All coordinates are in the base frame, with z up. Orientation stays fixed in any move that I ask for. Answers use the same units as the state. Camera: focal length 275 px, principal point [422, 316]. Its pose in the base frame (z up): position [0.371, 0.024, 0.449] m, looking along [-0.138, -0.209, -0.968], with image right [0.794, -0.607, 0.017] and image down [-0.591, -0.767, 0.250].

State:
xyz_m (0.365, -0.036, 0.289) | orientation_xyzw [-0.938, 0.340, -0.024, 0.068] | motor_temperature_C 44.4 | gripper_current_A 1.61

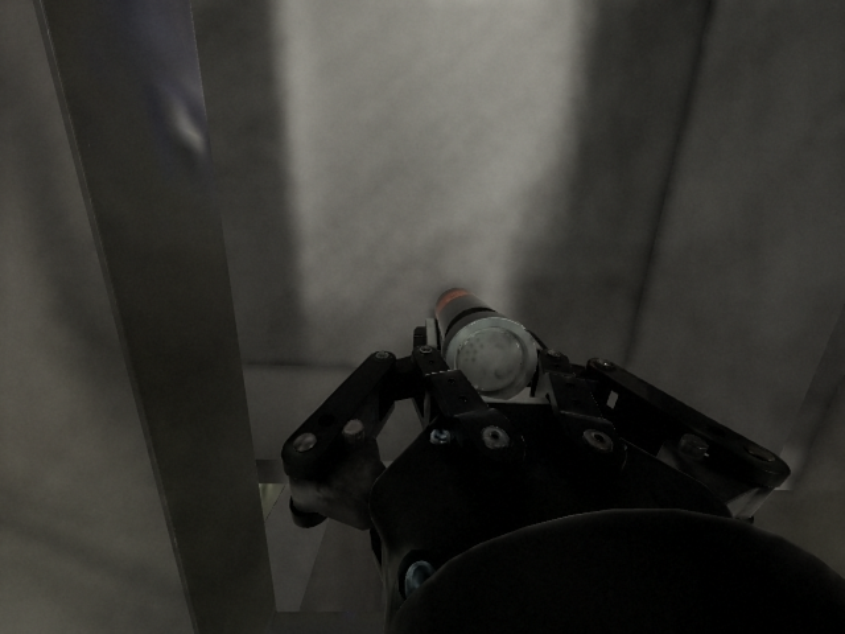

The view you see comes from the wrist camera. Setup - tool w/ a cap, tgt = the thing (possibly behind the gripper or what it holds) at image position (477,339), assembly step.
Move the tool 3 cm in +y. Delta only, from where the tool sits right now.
(0.000, 0.030, 0.000)

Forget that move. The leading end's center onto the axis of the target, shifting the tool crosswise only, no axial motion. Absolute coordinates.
(0.365, -0.043, 0.289)
